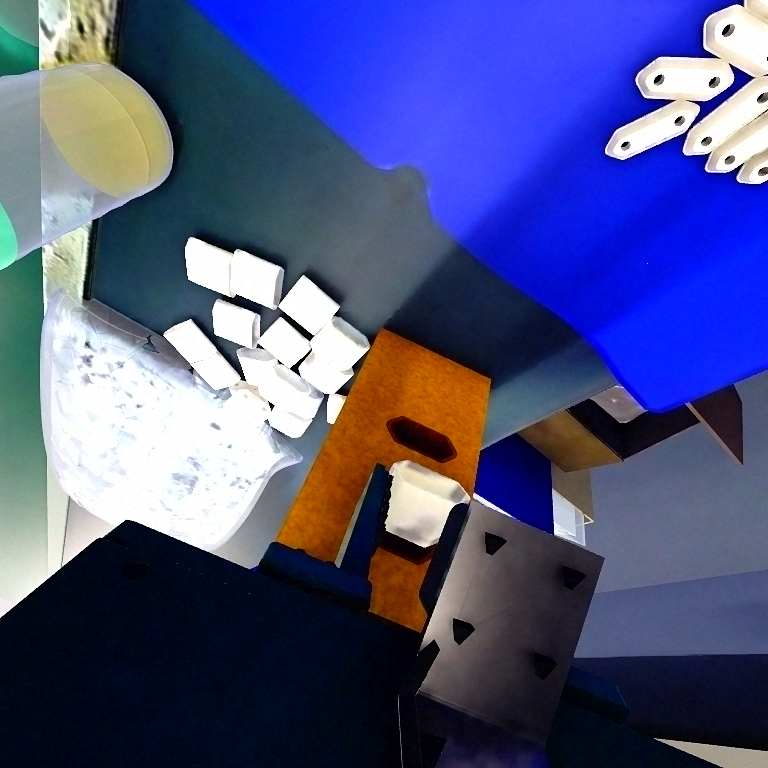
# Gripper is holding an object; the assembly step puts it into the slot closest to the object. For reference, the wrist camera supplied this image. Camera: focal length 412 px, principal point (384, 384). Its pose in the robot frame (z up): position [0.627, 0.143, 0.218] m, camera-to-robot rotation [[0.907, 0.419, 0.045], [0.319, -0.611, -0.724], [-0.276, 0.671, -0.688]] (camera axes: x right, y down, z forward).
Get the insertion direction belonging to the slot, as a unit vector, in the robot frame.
[0.00, -1.00, 0.00]

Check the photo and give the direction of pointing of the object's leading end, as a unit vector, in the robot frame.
[0.01, -0.97, 0.26]

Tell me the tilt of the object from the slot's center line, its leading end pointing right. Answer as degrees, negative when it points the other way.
-4

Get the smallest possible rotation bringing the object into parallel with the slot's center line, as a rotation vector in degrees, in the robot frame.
[15, 0, -1]

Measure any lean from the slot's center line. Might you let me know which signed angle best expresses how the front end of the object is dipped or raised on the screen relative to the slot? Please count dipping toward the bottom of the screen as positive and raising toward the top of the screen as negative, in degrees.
+15°

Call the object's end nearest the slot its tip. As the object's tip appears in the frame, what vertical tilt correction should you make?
Tip tilted up
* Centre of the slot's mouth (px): (395, 532)
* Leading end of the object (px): (402, 525)
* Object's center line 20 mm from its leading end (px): (420, 498)
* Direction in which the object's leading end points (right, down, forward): [-0.37, 0.77, 0.52]
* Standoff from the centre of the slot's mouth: 9.7 mm
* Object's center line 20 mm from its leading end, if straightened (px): (419, 508)
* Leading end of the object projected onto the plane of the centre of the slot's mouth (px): (395, 533)
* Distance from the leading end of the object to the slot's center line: 0.4 mm
